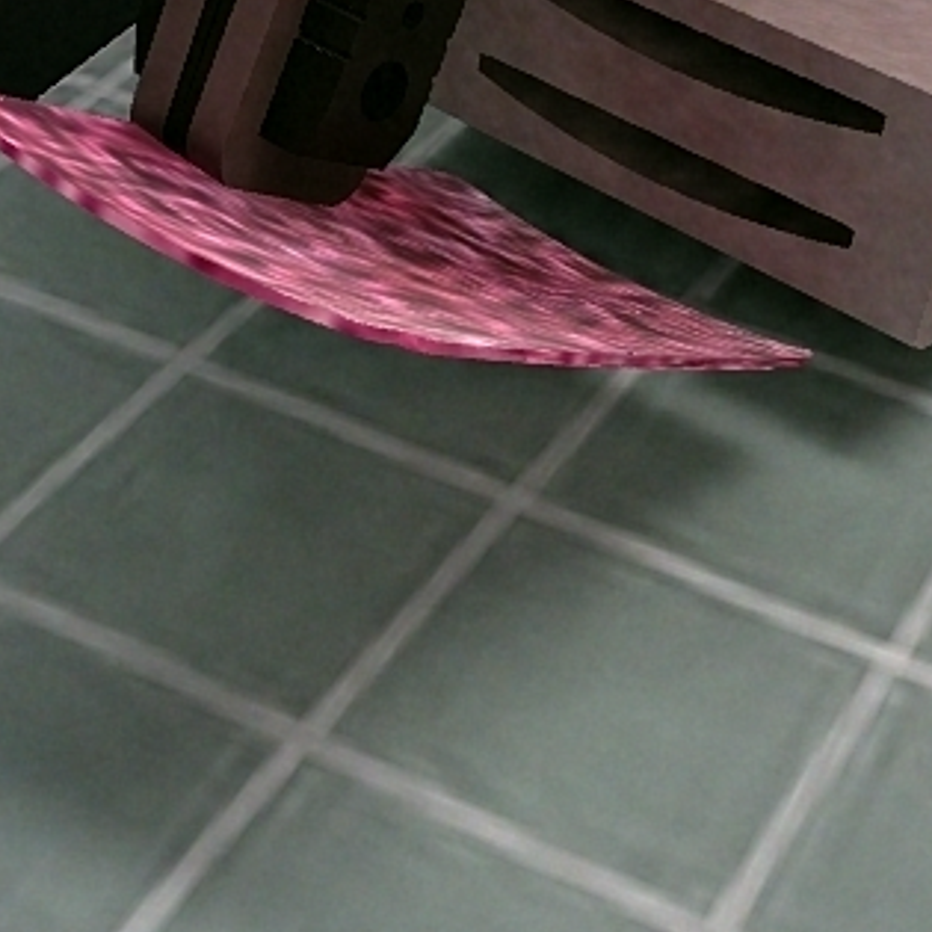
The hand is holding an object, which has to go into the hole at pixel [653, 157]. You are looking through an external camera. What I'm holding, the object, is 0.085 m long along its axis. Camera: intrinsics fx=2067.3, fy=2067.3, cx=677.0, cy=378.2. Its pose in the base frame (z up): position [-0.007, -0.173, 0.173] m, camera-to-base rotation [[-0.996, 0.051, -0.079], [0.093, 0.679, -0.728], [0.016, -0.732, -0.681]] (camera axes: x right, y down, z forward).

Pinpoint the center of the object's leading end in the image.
(626, 274)
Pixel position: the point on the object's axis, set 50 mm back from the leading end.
(387, 247)
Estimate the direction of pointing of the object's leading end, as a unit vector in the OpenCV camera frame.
[0.45, 0.01, 0.90]
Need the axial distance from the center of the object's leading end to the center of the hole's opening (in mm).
6 mm
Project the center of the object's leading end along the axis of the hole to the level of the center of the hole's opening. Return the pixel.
(655, 263)
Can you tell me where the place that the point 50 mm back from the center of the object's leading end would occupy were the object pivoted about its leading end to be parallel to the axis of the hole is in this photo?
(331, 384)
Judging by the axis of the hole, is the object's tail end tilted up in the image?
Yes
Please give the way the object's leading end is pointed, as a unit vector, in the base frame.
[-0.51, -0.61, -0.61]
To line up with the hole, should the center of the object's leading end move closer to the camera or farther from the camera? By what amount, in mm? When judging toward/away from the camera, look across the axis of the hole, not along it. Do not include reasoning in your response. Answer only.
Closer, 5 mm
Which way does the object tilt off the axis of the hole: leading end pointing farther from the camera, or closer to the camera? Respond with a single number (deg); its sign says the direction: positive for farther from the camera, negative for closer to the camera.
+13.6
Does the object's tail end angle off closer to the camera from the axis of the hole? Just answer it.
Yes
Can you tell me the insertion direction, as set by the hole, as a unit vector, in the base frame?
[-0.65, -0.69, -0.33]
